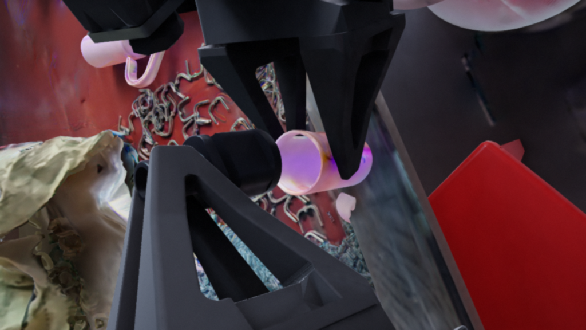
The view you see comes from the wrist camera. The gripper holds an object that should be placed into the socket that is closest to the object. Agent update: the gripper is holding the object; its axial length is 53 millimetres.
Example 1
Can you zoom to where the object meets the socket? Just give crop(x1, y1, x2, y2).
crop(130, 60, 380, 310)
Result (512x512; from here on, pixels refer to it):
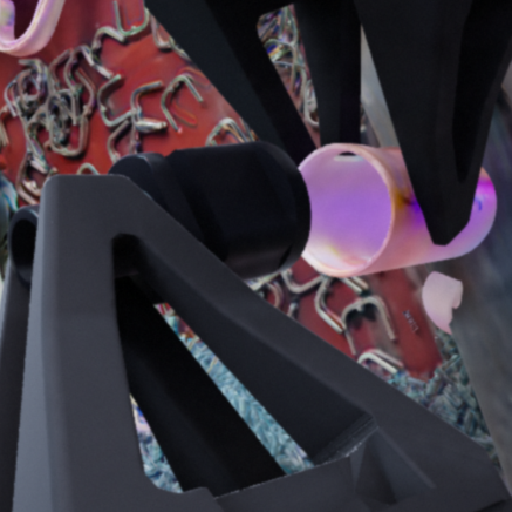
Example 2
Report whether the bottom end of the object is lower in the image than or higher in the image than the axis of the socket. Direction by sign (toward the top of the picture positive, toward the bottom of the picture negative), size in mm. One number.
1.6
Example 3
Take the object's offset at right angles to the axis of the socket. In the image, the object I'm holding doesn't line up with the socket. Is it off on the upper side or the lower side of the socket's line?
upper
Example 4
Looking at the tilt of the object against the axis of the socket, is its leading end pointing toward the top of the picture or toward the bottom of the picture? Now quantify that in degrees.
up, 6°
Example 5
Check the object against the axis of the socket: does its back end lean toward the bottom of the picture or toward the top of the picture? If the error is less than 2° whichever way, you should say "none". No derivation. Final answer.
down
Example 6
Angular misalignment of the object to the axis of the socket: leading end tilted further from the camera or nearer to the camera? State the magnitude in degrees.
nearer, 9°
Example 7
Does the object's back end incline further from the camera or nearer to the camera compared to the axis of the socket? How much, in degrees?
further, 9°
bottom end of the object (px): (265, 207)
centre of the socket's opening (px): (337, 210)
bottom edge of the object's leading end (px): (273, 273)
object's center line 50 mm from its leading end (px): (43, 248)
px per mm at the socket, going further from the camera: 3.6
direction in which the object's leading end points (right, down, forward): [0.66, -0.14, 0.74]
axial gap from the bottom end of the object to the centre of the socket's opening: 27.6 mm
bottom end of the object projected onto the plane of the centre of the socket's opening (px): (338, 203)
